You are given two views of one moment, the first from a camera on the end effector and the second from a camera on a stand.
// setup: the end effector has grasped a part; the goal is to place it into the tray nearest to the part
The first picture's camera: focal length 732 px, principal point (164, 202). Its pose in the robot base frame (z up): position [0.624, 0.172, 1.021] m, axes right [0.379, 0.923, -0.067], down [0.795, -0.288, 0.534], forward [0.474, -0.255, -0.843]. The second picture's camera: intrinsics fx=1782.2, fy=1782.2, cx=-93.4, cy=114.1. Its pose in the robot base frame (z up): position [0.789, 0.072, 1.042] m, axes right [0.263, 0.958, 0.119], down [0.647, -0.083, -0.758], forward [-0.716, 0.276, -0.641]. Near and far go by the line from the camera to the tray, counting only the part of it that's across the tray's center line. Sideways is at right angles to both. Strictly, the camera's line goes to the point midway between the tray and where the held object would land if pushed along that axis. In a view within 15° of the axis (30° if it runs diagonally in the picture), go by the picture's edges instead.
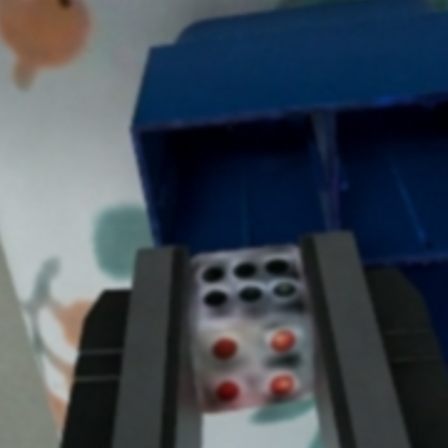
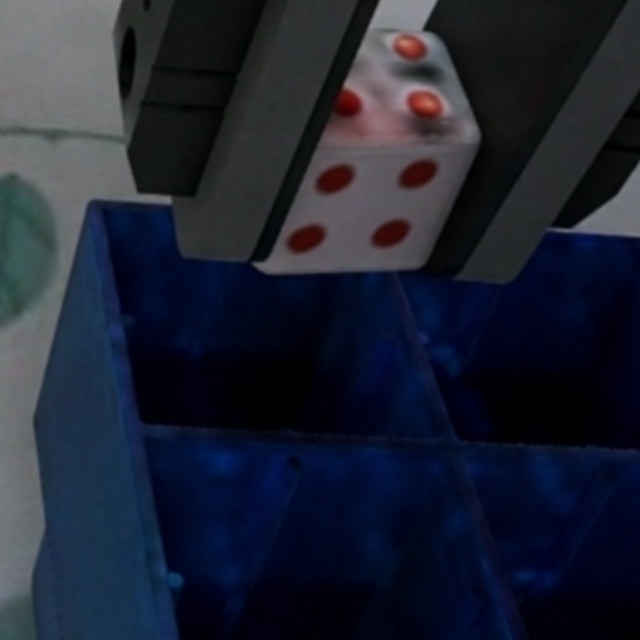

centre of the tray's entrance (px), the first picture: (241, 200)
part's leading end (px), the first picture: (247, 290)
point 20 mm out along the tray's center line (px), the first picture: (244, 275)
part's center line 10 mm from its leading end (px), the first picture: (250, 337)
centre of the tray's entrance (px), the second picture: (263, 317)
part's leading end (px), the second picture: (322, 218)
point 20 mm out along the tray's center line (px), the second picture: (317, 167)
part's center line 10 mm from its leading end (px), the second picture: (354, 136)
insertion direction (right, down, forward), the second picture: [-0.12, 0.76, 0.64]
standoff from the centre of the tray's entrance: 18 mm
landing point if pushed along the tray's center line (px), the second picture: (272, 351)
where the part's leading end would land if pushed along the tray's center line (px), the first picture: (244, 223)
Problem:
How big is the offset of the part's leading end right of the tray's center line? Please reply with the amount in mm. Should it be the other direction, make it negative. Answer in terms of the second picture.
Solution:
2
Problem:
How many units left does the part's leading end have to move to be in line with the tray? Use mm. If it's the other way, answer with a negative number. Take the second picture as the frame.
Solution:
2
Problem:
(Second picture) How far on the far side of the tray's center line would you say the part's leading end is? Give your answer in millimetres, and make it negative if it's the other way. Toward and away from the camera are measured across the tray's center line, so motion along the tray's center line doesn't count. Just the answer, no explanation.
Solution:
-4
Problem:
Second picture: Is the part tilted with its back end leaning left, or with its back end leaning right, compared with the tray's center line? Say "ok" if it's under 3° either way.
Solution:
ok
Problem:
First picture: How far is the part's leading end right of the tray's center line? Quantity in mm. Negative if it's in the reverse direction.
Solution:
0
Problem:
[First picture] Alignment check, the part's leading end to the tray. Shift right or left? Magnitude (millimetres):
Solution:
0 mm
